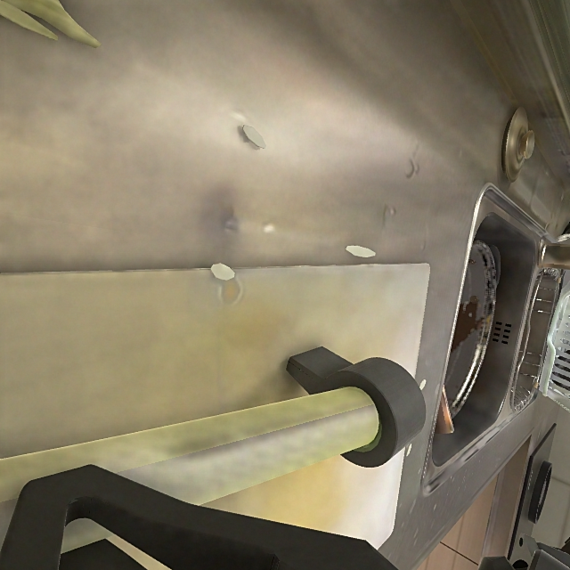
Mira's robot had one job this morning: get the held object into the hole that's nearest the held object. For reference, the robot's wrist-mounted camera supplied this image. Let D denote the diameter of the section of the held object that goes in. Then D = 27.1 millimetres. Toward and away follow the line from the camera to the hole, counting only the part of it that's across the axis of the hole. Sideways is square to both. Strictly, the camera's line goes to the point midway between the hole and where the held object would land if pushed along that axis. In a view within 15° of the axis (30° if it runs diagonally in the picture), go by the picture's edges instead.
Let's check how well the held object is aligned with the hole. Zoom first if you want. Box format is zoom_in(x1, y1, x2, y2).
zoom_in(170, 270, 440, 540)
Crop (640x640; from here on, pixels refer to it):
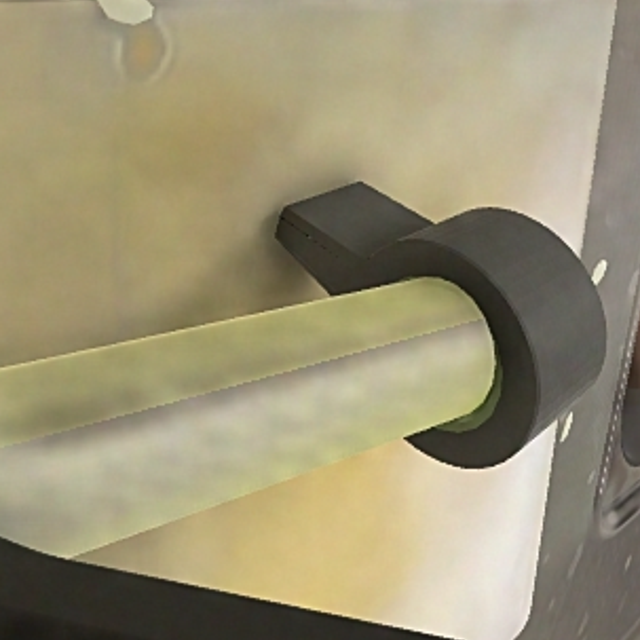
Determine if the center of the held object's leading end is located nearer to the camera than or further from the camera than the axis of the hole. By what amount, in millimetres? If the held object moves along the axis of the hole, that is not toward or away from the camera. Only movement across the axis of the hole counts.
5.1 mm nearer
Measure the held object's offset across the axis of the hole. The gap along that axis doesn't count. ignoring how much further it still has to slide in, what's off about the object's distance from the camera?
it's too close
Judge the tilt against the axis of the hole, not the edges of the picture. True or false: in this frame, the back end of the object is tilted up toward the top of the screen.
True
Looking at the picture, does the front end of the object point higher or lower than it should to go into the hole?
lower
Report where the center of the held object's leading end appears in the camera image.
[440, 345]
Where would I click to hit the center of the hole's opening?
[433, 353]
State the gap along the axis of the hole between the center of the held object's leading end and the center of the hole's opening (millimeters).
2.6
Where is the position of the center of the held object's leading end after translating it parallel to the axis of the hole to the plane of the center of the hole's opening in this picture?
[447, 341]
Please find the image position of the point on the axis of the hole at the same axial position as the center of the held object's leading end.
[426, 357]
